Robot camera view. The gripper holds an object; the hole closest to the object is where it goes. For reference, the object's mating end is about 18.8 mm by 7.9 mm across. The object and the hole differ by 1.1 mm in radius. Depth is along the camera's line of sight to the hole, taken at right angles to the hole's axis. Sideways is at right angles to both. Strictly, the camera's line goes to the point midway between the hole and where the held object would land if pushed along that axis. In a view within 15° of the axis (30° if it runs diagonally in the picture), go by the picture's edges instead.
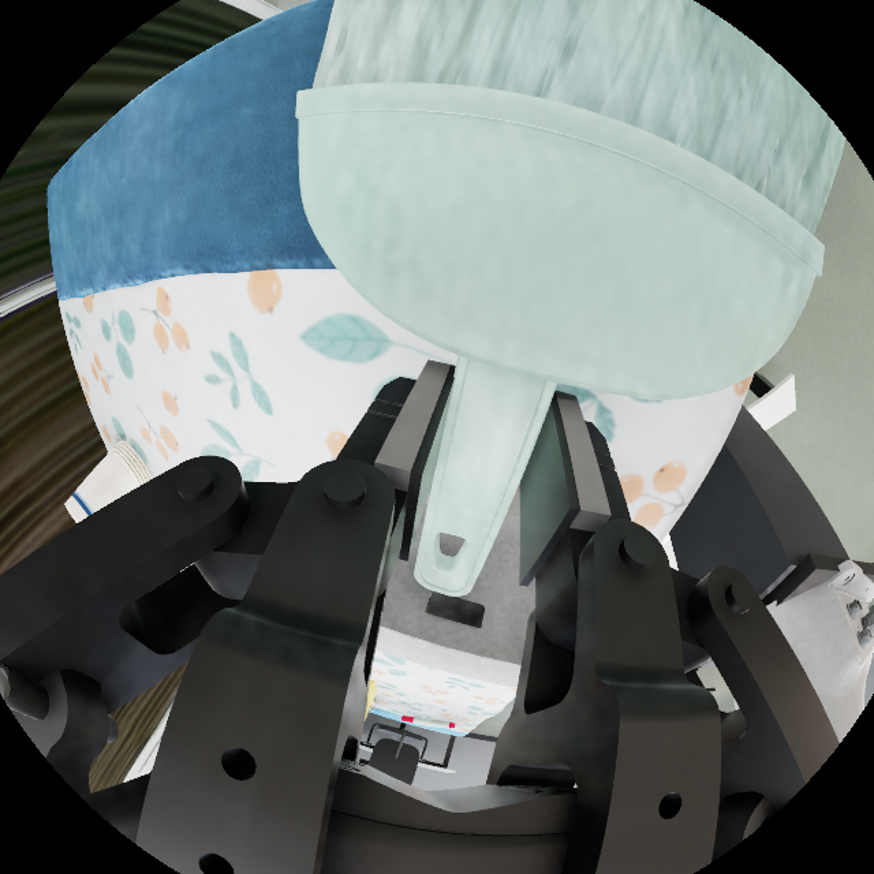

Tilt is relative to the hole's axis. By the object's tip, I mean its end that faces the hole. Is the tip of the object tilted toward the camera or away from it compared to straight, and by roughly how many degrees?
Toward the camera, 4°

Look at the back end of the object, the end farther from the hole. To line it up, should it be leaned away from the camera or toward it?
Toward it

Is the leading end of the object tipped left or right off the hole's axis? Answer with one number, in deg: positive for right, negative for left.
0

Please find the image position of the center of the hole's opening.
(456, 609)

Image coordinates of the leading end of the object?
(441, 584)

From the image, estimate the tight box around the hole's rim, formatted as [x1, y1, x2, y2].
[424, 589, 485, 628]

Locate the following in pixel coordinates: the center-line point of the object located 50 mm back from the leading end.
(484, 466)

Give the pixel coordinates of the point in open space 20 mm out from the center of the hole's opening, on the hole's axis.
(469, 583)

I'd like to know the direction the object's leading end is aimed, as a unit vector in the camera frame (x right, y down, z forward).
[-0.20, 0.82, 0.53]

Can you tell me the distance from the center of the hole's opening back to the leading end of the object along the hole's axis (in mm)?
15.1 mm

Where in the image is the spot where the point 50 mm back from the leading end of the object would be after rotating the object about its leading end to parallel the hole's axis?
(480, 474)

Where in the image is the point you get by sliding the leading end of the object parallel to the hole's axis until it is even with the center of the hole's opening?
(433, 603)

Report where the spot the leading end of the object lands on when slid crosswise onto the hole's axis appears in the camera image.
(465, 590)
